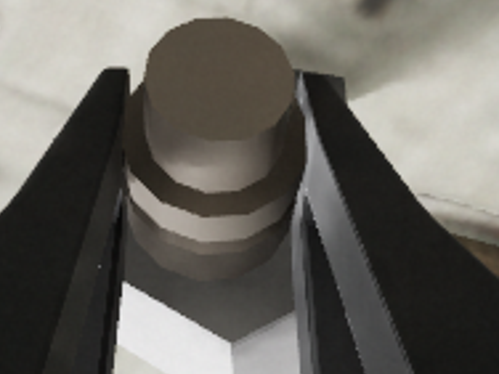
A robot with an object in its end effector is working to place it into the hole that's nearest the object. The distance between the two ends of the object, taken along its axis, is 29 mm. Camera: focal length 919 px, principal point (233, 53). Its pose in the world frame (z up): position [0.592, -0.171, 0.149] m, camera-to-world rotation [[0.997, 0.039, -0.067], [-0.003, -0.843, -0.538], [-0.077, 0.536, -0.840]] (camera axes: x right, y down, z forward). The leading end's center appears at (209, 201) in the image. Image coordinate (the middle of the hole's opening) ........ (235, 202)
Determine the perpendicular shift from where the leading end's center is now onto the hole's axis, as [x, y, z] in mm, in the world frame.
[3.1, 0.7, -2.5]
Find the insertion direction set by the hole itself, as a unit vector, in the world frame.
[0.00, -0.96, -0.28]
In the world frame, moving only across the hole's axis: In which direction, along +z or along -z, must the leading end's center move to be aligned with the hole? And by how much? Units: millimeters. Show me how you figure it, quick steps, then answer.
Move right ≈ 3.5 mm, along [0.99, 0.04, -0.13]
Move to the far side ≈ 2.2 mm, along [-0.13, 0.27, -0.95]
z: 3.5 × -0.13 + 2.2 × -0.95 = -2.5 mm
=> 2.5 mm -z
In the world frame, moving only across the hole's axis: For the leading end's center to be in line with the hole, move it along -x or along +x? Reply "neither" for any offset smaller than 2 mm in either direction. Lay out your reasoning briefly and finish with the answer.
Move right ≈ 3.5 mm, along [0.99, 0.04, -0.13]
Move to the far side ≈ 2.2 mm, along [-0.13, 0.27, -0.95]
x: 3.5 × 0.99 + 2.2 × -0.13 = 3.2 mm
=> +x
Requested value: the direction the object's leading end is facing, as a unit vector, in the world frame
[-0.10, -0.93, -0.36]
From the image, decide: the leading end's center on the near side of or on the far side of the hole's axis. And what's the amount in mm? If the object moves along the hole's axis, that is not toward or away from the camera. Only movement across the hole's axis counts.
2.2 mm to the near side
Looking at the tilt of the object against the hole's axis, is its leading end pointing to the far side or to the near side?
Far side
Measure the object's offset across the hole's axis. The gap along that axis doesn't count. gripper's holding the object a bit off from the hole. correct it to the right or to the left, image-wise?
to the right
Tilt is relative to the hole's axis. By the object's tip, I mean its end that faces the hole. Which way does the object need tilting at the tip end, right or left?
Right
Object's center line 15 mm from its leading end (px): (215, 143)
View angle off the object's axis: 27°
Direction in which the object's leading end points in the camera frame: [-0.07, 0.59, 0.81]
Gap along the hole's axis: 4.0 mm
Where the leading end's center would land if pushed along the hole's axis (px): (210, 217)
